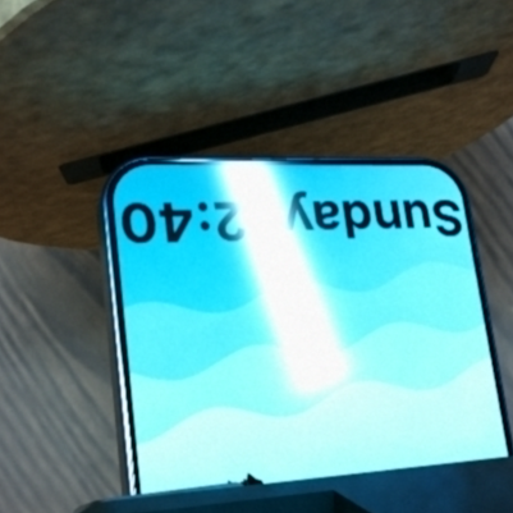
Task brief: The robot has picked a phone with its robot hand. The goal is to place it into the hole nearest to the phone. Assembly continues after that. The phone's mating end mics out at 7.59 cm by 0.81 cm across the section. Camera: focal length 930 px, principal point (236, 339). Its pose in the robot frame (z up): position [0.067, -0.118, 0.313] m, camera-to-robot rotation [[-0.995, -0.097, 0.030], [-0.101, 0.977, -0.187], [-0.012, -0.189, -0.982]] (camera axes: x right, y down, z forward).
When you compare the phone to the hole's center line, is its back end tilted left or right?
left
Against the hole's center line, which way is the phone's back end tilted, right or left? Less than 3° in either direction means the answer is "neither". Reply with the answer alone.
left
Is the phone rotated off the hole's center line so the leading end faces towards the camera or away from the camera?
away
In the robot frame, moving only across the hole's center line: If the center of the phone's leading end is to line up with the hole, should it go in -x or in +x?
-x
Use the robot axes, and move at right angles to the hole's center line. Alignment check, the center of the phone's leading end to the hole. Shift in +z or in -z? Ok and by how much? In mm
7.3 mm -z
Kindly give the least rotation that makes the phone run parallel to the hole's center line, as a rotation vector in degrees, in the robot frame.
[-1, 0, 9]
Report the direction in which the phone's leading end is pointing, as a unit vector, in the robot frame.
[0.22, -0.98, -0.02]
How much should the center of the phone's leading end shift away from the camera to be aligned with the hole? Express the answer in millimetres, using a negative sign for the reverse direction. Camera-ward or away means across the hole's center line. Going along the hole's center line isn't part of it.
7.6
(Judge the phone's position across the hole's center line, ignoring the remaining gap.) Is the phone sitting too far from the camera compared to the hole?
No
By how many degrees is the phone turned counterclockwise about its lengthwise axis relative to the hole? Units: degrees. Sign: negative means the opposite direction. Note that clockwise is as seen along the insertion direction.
-17
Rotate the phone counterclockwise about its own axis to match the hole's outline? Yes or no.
yes
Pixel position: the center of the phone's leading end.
(285, 163)
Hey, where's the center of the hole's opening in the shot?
(280, 118)
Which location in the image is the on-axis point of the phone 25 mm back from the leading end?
(301, 283)
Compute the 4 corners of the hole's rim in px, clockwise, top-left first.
(96, 157), (462, 60), (452, 82), (103, 174)
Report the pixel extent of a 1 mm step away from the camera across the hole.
1.9
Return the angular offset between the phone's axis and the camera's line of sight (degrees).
68
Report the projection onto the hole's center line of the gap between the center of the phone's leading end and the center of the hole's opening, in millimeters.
12.5
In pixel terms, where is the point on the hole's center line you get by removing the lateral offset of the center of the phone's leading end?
(296, 173)
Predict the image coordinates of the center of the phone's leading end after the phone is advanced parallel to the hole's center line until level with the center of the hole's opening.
(268, 106)
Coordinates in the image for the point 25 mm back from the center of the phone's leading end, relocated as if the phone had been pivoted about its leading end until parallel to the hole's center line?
(320, 280)
